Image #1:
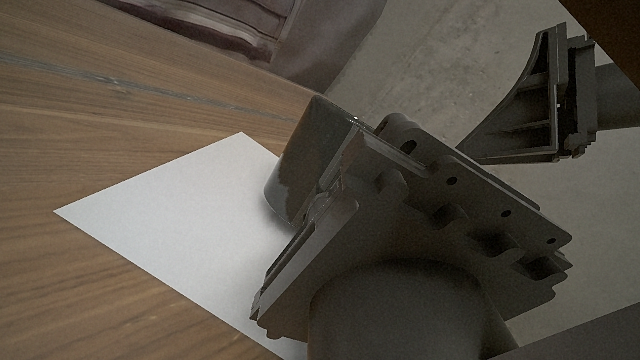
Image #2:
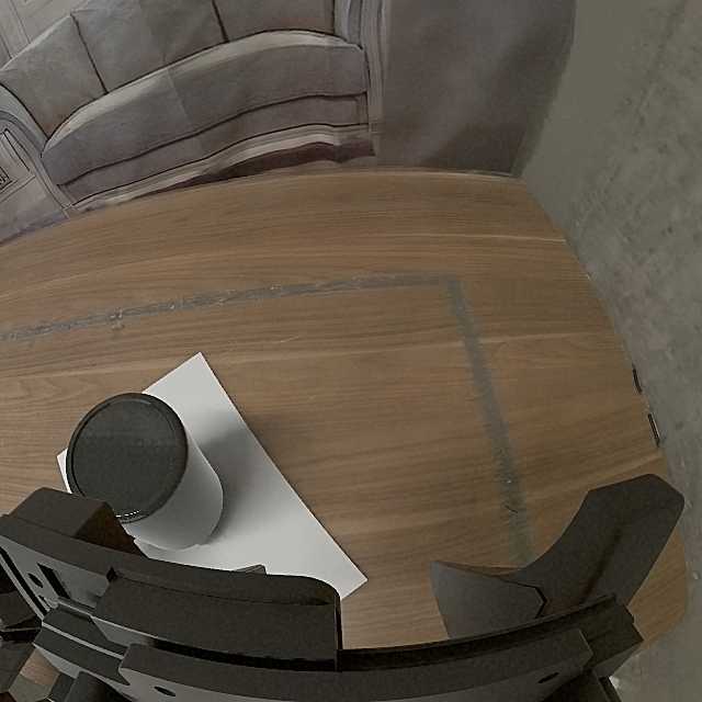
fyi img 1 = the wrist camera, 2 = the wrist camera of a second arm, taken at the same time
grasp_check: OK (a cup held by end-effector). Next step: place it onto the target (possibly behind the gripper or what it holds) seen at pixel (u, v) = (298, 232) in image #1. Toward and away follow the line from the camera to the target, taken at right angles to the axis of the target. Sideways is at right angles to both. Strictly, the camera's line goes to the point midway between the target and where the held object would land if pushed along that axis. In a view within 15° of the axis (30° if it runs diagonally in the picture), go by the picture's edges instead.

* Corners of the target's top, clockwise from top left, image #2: [56, 456], [200, 351], [368, 579], [178, 694]
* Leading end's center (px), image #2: [173, 499]
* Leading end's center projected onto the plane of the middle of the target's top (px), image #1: [294, 218]
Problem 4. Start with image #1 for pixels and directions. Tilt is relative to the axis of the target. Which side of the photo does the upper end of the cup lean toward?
The left.
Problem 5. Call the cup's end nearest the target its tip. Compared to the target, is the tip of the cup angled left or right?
Right.
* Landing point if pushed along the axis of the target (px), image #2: [183, 502]
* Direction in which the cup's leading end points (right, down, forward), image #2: [-0.10, 0.63, 0.77]
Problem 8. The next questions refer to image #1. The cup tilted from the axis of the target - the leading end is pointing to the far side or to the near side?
Near side
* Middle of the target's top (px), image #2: [176, 520]
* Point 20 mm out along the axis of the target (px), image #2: [167, 518]
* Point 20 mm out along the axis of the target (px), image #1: [307, 220]
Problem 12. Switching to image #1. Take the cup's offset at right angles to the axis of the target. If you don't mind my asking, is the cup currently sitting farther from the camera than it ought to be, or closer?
farther
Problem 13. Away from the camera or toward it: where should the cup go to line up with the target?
Toward it
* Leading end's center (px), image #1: [303, 206]
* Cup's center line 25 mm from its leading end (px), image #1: [314, 187]
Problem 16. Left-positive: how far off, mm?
12.5 mm
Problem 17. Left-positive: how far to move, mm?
-12.5 mm
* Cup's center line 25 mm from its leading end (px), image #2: [163, 490]
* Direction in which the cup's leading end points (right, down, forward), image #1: [-0.50, 0.81, 0.31]
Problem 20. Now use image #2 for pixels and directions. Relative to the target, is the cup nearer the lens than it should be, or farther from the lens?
Nearer
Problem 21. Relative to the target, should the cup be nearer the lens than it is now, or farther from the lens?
Farther
